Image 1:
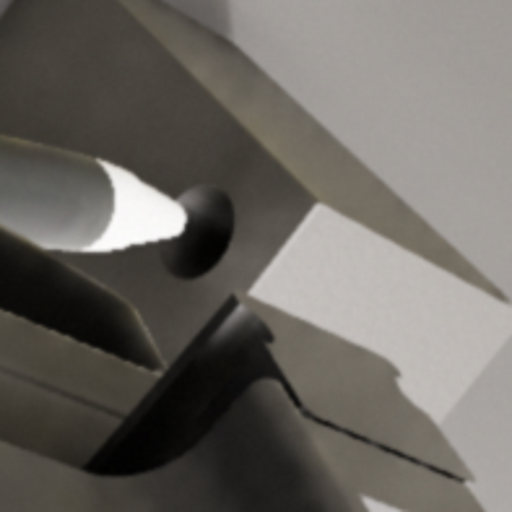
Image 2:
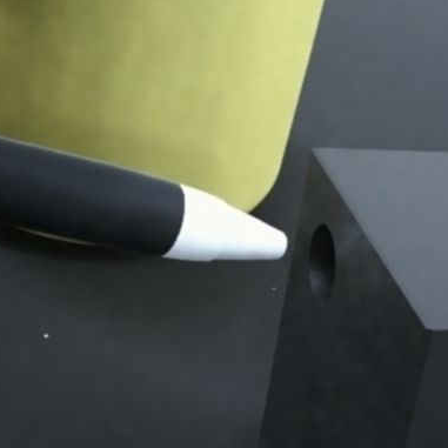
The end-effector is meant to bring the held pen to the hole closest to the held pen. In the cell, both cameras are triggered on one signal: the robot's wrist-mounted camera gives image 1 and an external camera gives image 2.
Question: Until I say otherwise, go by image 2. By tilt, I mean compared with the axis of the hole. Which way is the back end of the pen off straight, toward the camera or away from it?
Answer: Toward the camera, by 13°.

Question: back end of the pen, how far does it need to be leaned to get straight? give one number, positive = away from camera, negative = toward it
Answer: +13°

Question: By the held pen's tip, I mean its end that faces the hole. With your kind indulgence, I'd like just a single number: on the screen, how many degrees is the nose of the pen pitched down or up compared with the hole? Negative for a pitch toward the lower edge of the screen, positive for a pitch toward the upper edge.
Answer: -11°

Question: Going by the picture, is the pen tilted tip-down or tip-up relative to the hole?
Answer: tip-down

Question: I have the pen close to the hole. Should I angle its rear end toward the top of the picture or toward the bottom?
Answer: Bottom

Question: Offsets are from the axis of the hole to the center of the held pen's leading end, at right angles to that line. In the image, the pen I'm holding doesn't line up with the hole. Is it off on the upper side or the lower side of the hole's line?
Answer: upper

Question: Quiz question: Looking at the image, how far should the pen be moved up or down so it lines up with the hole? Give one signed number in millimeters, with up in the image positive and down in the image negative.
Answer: -3 mm
